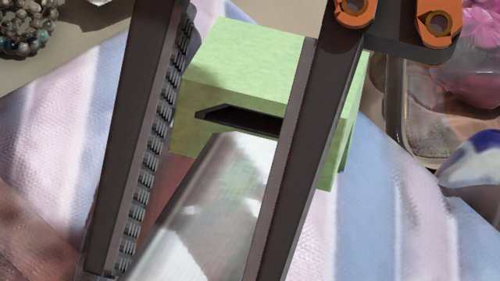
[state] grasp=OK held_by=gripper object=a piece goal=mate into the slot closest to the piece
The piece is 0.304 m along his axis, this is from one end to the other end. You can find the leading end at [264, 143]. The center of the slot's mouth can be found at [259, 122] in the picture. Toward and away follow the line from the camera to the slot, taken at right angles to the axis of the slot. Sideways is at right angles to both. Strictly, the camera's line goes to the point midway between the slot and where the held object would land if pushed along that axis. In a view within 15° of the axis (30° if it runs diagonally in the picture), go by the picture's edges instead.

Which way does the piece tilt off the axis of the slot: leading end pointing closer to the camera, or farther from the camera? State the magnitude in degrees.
farther, 6°
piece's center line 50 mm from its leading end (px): [235, 196]
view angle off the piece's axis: 19°
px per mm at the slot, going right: 3.3
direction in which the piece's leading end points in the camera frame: [0.16, -0.28, 0.95]
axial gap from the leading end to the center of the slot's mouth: 13.7 mm
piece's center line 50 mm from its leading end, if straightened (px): [232, 215]
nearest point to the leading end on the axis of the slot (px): [251, 140]
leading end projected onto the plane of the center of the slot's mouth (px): [272, 125]
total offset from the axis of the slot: 3.9 mm
